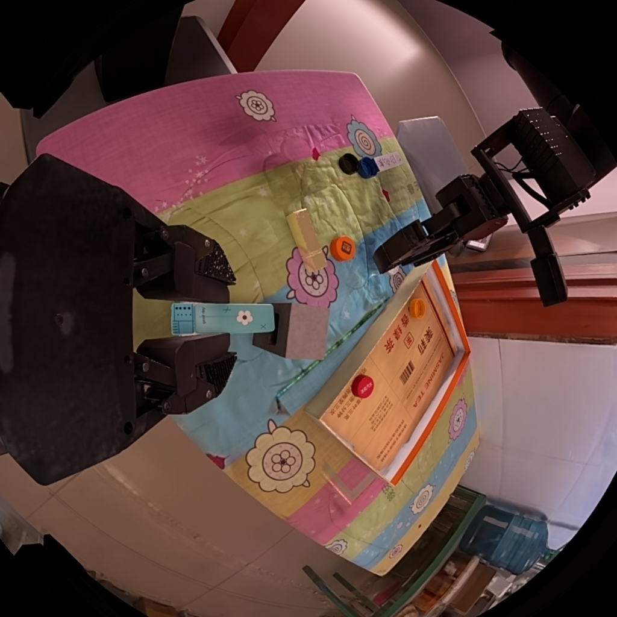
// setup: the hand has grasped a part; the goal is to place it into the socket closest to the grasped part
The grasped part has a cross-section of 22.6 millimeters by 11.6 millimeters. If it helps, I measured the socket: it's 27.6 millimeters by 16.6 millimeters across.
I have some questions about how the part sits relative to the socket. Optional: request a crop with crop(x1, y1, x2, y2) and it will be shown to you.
crop(140, 280, 300, 440)
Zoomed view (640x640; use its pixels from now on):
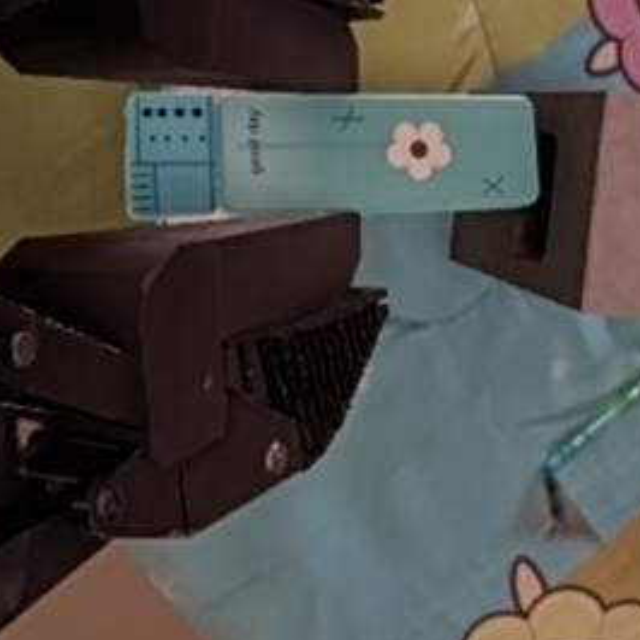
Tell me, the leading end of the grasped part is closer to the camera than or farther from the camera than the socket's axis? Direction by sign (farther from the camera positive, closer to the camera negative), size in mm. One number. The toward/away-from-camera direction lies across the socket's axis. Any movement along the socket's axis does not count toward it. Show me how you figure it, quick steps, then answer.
Leading end at [529, 151], socket at [534, 197]
Gap along the axis ≈ 3.5 mm
Pushed straight in, it lands at [544, 153]
Its miss has a component of 5.3 px closer to the camera
Scale that way ≈ 2.02 px/mm
Offset = 5.3 / 2.02 = 2.6 mm
=> -2.6
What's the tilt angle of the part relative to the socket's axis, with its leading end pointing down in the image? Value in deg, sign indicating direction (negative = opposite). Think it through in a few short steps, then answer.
Leading end at [529, 151]
50 mm back along its center line: [291, 155]
If it were straight, that would be at [294, 121]
The difference has a component of 33.6 px down in the image
At about 5.29 px/mm, that's 33.6 / 5.29 = 6.4 mm
Its back end leans asin(6.4 / 50) = 7° that way, so its leading end points up in the image
=> -7
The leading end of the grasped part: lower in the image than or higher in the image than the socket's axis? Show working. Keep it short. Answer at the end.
Leading end at [529, 151], socket at [534, 197]
Gap along the axis ≈ 3.5 mm
Pushed straight in, it lands at [544, 153]
Its miss has a component of 44.6 px up in the image
Scale that way ≈ 4.77 px/mm
Offset = 44.6 / 4.77 = 9.4 mm
=> higher
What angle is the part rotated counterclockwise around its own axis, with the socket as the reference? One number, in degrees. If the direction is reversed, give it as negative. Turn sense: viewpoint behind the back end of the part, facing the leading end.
+10
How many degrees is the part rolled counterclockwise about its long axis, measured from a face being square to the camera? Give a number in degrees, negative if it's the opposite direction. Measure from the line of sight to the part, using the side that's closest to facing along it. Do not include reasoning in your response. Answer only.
+7
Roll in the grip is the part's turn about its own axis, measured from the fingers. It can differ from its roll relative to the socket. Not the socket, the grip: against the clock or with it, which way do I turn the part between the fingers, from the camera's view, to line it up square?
with
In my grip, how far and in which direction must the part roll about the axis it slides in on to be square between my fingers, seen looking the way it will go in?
8° clockwise
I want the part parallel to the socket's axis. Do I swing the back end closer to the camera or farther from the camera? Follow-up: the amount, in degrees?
1 degree closer
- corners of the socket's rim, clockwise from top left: [526, 130], [559, 133], [543, 267], [511, 256]
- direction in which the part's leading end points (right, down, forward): [0.85, 0.00, 0.53]
